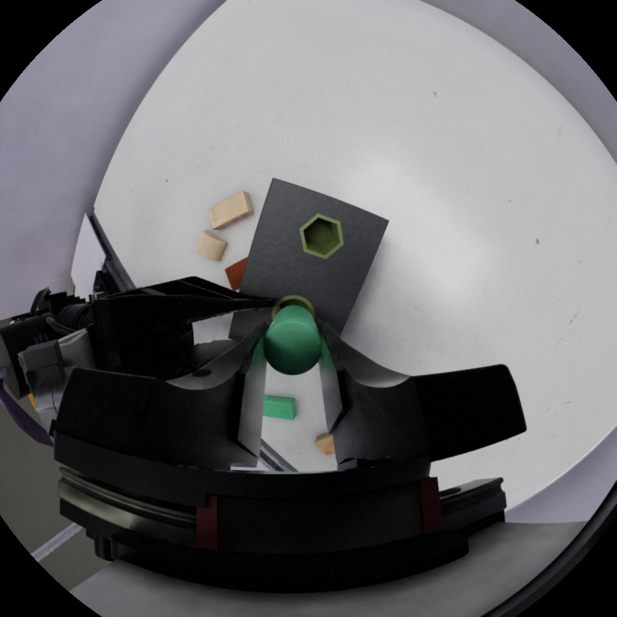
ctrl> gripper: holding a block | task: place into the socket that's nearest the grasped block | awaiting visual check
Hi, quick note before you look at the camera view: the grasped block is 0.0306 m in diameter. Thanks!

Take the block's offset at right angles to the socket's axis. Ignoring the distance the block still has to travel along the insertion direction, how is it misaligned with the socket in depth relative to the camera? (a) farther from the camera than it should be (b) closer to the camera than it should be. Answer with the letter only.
b
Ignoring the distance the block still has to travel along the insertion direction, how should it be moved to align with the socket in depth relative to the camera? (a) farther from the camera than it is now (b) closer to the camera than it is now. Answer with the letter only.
a
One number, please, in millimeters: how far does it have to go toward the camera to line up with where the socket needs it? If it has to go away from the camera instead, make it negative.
-8.0 mm
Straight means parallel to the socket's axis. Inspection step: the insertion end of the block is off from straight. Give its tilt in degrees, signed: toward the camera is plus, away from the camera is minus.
-17°
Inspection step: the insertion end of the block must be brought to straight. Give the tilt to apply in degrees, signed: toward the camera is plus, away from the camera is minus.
17°
